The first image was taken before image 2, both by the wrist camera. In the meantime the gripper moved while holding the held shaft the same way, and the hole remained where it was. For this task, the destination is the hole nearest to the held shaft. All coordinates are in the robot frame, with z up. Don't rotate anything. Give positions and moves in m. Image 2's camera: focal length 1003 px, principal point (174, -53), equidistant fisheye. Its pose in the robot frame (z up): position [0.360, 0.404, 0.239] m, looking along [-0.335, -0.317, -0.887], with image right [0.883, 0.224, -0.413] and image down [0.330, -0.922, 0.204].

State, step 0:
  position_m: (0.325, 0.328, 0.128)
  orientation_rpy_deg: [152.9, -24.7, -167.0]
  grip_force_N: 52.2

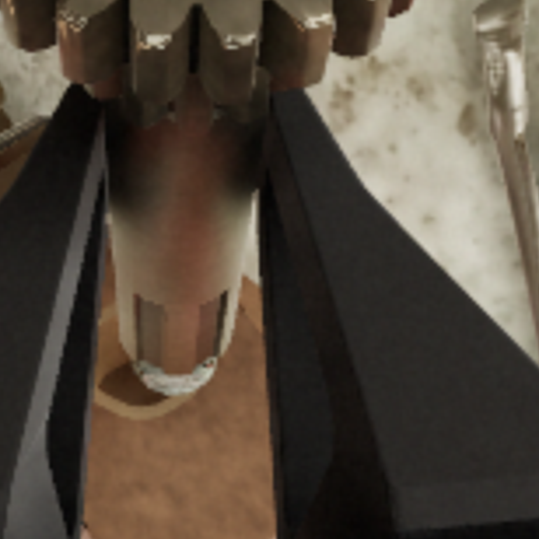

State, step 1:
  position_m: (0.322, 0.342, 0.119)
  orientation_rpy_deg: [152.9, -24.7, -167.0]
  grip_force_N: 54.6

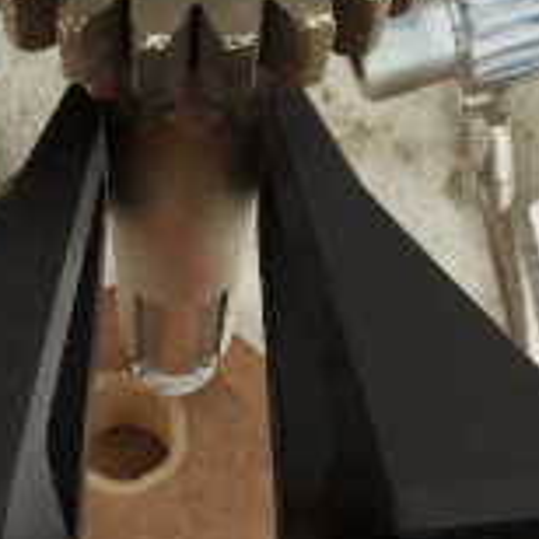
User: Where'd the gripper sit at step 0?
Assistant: (0.325, 0.328, 0.128)
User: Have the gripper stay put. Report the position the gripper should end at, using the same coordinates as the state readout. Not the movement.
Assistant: (0.322, 0.342, 0.119)
